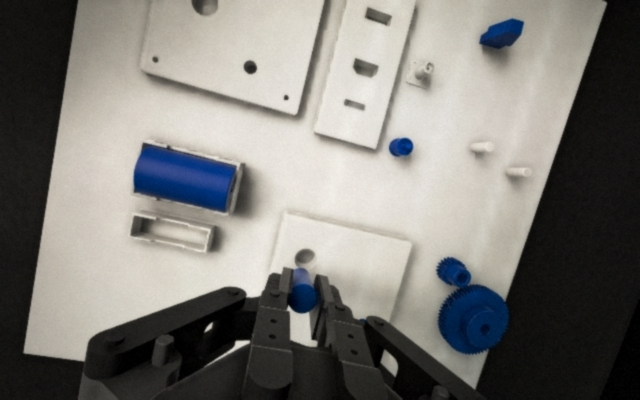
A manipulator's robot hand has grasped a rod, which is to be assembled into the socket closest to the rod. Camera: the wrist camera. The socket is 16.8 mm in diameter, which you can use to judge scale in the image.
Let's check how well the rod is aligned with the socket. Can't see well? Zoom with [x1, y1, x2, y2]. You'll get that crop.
[220, 240, 330, 350]
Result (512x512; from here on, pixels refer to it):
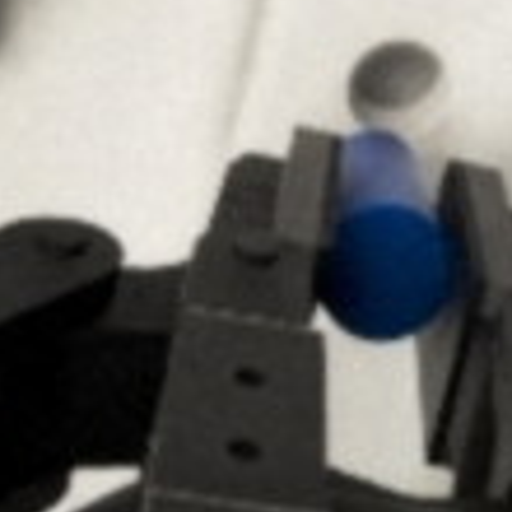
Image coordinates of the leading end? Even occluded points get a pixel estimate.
(371, 181)
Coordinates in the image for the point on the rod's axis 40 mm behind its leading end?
(381, 252)
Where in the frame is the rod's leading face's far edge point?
(379, 233)
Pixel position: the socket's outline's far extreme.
(406, 138)
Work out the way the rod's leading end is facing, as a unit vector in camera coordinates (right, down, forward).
[-0.10, 0.06, 0.99]
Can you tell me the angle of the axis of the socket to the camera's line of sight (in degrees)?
20°
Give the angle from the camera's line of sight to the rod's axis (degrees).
12°
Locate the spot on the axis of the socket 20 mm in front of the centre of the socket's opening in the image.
(408, 136)
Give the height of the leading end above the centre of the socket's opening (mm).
13.6 mm
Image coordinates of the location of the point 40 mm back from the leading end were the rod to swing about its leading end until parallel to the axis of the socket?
(387, 313)
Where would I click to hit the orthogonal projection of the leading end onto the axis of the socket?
(405, 121)
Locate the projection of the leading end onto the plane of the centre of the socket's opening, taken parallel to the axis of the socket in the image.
(367, 147)
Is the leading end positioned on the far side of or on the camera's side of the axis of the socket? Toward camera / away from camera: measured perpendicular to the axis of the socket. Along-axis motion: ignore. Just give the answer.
Far side
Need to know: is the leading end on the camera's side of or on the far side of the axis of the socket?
Far side
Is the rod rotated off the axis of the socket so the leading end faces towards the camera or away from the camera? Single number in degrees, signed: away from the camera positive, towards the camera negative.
+11
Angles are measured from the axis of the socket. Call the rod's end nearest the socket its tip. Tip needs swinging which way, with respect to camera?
Toward the camera.
